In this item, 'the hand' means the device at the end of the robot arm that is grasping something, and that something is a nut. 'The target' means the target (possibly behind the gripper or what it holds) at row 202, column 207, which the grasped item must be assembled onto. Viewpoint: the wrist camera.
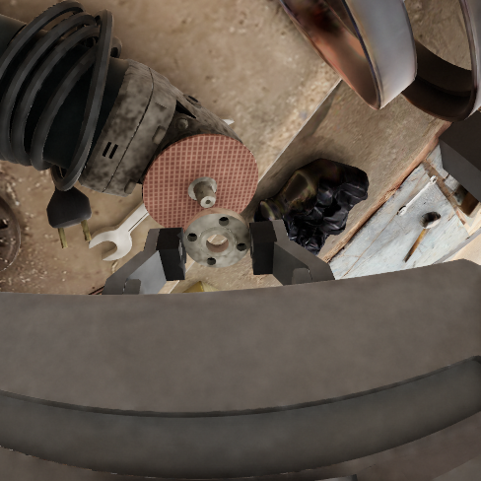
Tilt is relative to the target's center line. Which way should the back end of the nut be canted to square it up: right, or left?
It should be canted right.
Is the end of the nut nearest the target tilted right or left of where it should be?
right
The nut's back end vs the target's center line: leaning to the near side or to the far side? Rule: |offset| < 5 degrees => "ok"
near side
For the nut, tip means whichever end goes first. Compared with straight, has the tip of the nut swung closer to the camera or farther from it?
farther
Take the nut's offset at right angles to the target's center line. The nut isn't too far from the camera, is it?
Yes, it is.
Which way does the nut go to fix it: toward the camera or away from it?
Toward the camera, 1.7 mm.
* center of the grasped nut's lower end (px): x=217, y=235
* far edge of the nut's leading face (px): x=225, y=260
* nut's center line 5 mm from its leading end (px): x=217, y=242
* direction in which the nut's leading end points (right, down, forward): [-0.04, -0.51, 0.86]
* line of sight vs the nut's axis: 35 degrees
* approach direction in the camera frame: [-0.31, -0.64, 0.70]
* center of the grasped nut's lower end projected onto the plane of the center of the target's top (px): x=205, y=205
